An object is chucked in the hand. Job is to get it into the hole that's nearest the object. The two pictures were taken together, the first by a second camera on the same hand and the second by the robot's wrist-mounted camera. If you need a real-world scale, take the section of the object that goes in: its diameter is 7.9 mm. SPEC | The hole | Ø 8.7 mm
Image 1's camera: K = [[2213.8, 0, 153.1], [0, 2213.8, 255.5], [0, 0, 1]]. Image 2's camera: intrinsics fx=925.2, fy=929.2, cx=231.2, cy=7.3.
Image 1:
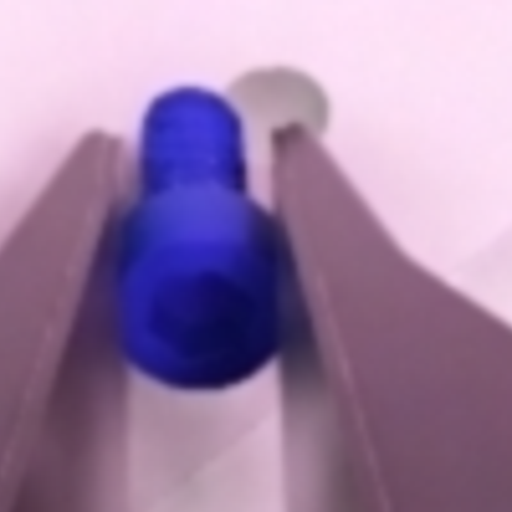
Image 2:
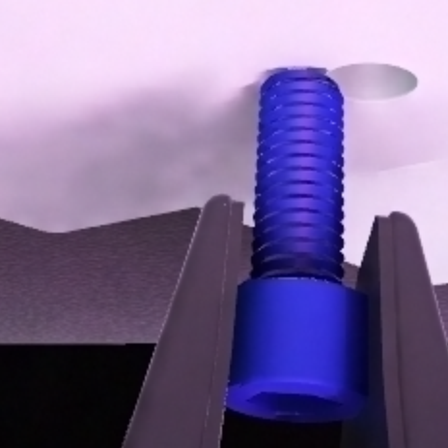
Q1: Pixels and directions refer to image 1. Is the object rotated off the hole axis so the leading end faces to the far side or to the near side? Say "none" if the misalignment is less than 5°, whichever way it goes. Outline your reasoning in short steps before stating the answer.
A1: If it were straight, the object would be seen about 34° from end-on
It's seen about 27° from end-on
Its tail end leans 34 - 27 = 7° to the near side, so its leading end points to the far side
So: far side
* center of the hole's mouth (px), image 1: (272, 116)
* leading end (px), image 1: (191, 131)
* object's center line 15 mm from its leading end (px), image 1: (196, 224)
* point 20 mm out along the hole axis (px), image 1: (291, 273)
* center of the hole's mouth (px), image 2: (369, 83)
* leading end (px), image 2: (301, 92)
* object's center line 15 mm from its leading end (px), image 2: (298, 244)
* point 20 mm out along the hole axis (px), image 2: (371, 301)
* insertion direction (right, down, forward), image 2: [0.06, -0.88, 0.47]
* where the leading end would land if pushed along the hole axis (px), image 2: (302, 79)
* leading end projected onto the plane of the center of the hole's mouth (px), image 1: (190, 122)
